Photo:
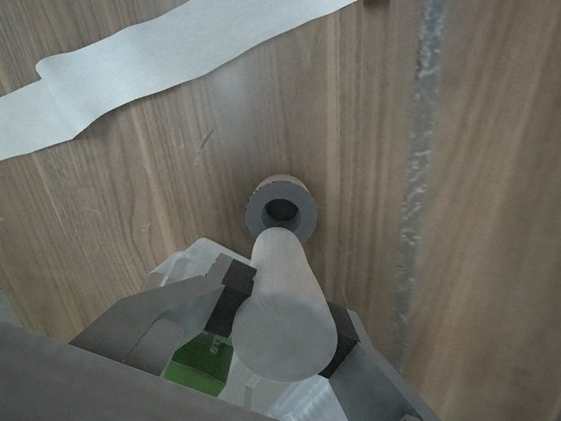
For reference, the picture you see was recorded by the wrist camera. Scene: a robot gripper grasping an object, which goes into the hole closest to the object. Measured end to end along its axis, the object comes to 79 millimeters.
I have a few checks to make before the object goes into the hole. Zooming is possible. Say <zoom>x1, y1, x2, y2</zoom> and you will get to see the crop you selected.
<zoom>100, 141, 380, 421</zoom>
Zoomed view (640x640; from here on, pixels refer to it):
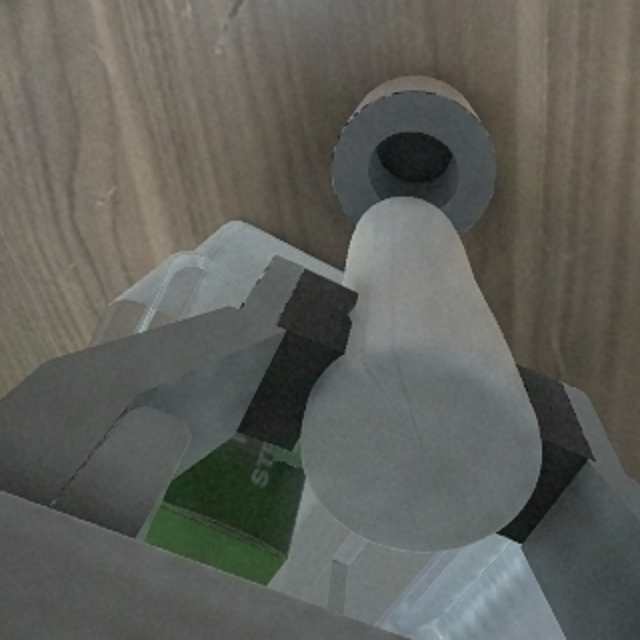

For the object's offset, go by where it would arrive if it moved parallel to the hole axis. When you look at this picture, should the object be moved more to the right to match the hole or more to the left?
right

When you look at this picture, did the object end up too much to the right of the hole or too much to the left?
left

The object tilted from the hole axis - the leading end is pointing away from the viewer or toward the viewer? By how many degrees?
away, 8.4°

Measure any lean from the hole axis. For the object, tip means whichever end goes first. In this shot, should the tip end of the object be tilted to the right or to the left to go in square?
It should be tilted to the right.

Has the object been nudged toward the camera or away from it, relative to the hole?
Away from it

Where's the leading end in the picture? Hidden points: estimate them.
[406, 243]

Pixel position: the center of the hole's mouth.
[413, 174]

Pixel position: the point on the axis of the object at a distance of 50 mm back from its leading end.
[413, 332]

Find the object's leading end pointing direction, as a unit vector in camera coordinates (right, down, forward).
[-0.04, -0.15, 0.99]

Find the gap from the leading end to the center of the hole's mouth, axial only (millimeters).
27.8 mm

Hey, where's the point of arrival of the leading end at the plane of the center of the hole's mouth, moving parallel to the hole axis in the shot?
[408, 206]

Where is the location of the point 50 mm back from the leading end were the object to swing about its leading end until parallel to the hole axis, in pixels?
[399, 366]

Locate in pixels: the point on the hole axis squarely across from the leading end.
[413, 205]
